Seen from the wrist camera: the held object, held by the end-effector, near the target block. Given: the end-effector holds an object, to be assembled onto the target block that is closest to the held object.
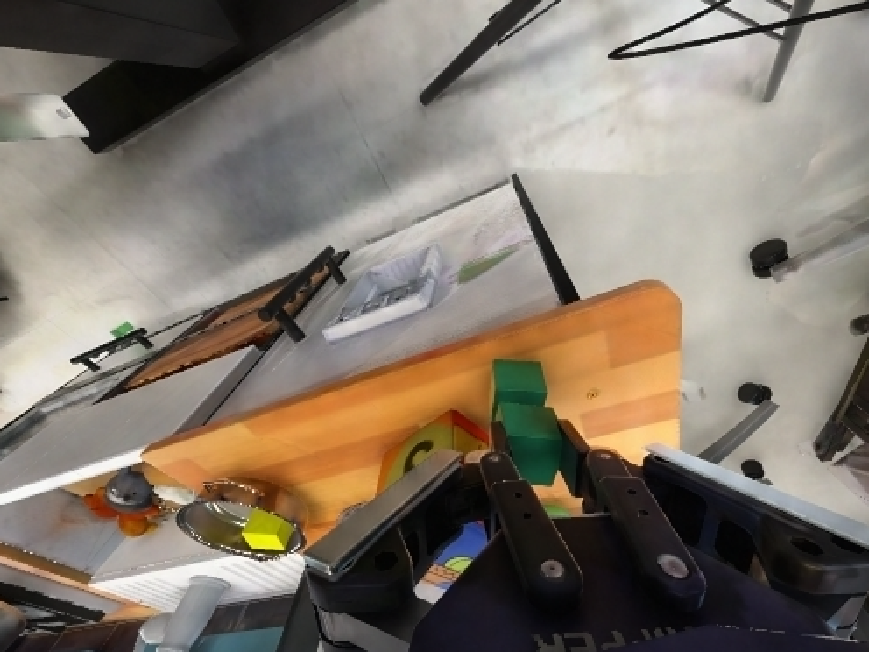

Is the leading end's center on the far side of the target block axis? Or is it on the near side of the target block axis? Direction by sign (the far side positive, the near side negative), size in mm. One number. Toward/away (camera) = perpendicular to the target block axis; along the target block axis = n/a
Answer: 0.0
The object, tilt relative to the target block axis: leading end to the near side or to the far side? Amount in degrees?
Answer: far side, 10°
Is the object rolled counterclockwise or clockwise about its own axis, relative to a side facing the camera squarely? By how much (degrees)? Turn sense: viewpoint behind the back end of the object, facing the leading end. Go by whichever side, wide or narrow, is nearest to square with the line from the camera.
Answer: clockwise, 27°
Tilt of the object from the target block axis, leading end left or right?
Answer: left
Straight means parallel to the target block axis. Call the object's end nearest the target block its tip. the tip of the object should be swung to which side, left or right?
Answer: right
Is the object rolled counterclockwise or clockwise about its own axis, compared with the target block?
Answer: clockwise
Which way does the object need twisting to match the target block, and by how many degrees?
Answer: Counterclockwise, 6°
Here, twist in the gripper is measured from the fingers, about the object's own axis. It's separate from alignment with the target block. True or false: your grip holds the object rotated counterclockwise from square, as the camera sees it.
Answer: False
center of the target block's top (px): [517, 410]
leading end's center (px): [520, 427]
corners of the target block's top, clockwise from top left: [494, 389], [548, 392], [538, 429], [489, 427]
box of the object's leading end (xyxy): [488, 401, 553, 450]
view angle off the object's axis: 37°
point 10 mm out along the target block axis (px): [519, 422]
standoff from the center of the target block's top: 13.2 mm
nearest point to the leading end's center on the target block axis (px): [519, 427]
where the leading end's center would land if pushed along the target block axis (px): [517, 410]
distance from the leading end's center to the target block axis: 0.1 mm
